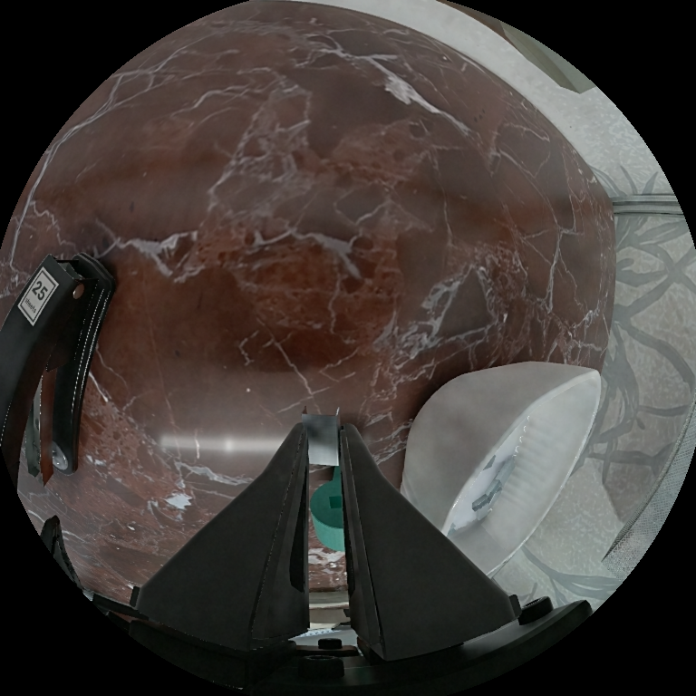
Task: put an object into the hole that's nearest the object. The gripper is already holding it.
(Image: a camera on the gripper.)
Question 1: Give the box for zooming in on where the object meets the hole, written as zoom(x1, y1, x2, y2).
zoom(270, 400, 430, 560)
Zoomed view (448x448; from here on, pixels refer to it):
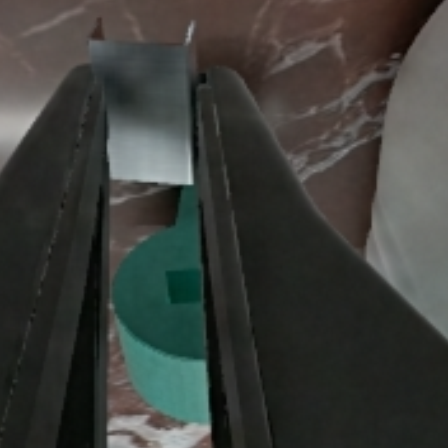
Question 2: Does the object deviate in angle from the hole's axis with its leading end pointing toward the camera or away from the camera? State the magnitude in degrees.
0°
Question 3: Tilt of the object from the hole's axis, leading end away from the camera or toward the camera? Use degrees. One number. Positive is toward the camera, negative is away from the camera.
0
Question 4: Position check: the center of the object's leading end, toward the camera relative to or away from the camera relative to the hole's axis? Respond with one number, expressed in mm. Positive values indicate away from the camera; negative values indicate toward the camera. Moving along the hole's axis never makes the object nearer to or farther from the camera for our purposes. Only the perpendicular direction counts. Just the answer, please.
-5
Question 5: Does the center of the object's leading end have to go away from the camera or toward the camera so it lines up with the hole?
away
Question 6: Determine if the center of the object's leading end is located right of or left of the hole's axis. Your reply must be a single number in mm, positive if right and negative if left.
-7
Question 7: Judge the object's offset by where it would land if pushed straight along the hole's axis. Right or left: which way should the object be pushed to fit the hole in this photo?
It should be pushed to the right.
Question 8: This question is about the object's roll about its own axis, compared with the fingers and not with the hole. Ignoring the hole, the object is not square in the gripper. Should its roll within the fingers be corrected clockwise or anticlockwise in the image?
Anticlockwise
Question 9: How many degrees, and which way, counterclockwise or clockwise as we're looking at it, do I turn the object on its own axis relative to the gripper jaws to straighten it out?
10 degrees counterclockwise
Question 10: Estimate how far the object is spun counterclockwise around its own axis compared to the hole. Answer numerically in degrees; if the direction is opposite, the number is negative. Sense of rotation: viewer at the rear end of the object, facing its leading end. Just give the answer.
-10
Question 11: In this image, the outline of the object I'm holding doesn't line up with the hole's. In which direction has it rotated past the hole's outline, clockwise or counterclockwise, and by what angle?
Clockwise, 10°.
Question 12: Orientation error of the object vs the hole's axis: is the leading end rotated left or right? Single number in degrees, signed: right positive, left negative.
-1
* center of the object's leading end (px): (153, 168)
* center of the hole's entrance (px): (208, 284)
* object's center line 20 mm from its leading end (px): (142, 51)
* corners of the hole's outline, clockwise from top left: (165, 270), (248, 265), (253, 298), (166, 303)
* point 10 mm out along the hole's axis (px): (206, 248)
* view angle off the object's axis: 49°
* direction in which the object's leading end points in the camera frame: [0.02, 0.96, 0.26]
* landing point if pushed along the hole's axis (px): (170, 309)
